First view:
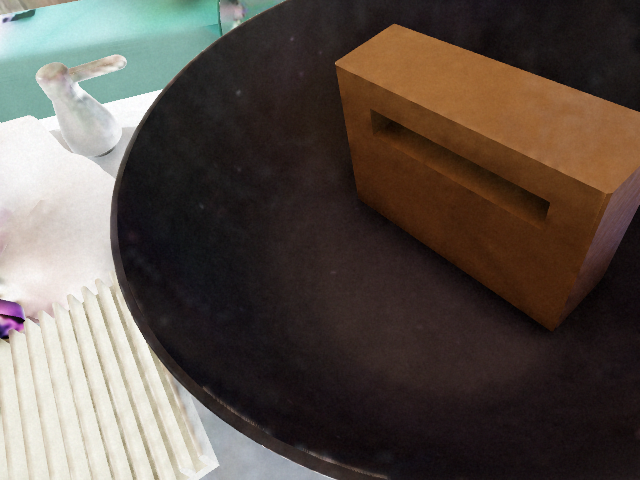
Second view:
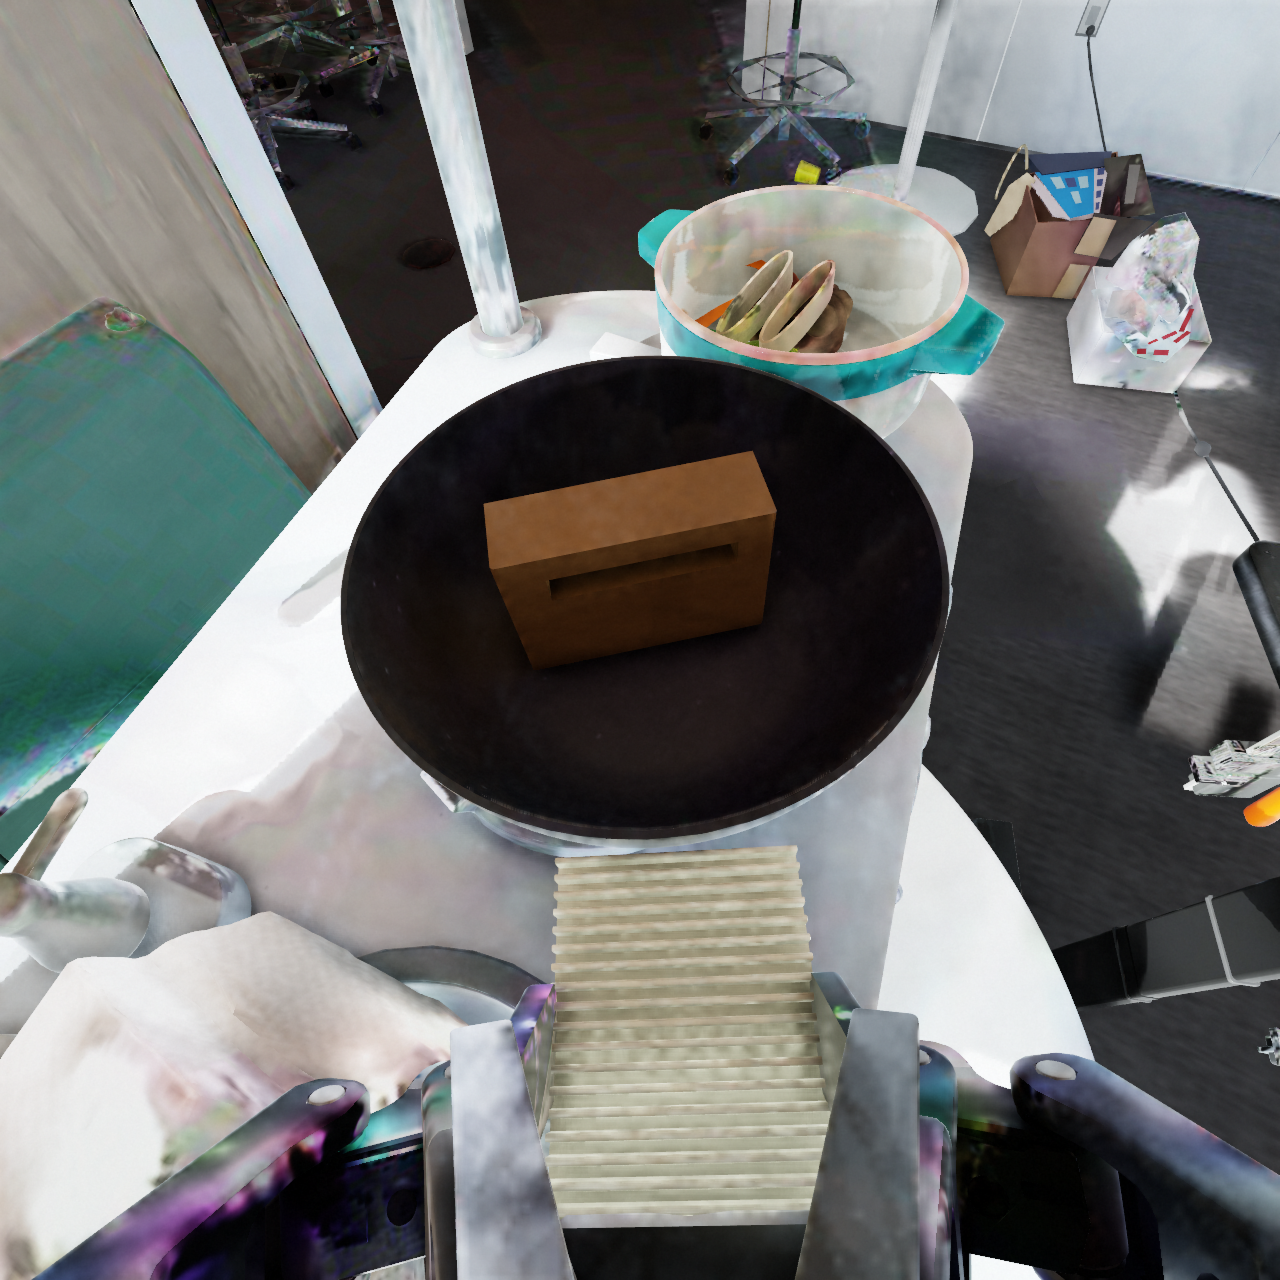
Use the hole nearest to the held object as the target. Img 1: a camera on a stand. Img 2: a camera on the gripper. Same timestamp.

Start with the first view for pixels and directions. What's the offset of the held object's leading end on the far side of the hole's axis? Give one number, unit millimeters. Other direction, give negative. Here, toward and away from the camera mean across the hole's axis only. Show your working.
The first view: leading end at (166, 349), hole at (447, 163)
The second view: leading end at (675, 855), hole at (643, 571)
Let g be the gap along the axis, d the offset away from the first view's camera, and s the offset downward in the first view
s ≈ -7.7 mm
In the first view it looks 73.4 mm out along the axis: 0.82 g + 0.57 d + 0.02 s = 73.4
In the second view it looks -8.9 mm across the axis (right is positive): -0.64 d + 0.77 s = -8.9
Solving: g = 86.5 mm, d = 4.6 mm
=> +4.6

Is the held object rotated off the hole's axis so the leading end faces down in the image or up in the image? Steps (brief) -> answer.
Leading end at (166, 349)
30 mm back along its center line: (41, 426)
If it were straight, that would be at (46, 444)
The difference has a component of 17.7 px up in the image
At about 4.68 px/mm, that's 17.7 / 4.68 = 3.8 mm
Its rear end leans asin(3.8 / 30) = 7° that way, so its leading end points down in the image
=> down

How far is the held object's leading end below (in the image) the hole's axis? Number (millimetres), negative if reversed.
-7.7

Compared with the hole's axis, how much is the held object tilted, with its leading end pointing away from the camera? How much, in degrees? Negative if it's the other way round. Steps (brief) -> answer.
If it were straight, the held object would be seen about 94° from end-on
It's seen about 100° from end-on
Its rear end leans 100 - 94 = 6° away from the camera, so its leading end points toward the camera
=> -6
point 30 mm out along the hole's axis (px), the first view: (369, 227)
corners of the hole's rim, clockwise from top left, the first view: (369, 108), (550, 202), (542, 230), (373, 135)
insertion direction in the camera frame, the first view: [0.75, -0.59, 0.30]
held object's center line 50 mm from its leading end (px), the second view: (688, 1106)
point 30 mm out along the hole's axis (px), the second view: (663, 653)
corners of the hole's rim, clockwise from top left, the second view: (545, 580), (738, 541), (737, 563), (552, 600)
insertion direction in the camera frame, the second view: [-0.19, -0.83, 0.53]
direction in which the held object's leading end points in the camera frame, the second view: [-0.03, -0.85, 0.52]
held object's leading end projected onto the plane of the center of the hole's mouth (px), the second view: (614, 576)
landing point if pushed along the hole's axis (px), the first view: (422, 148)
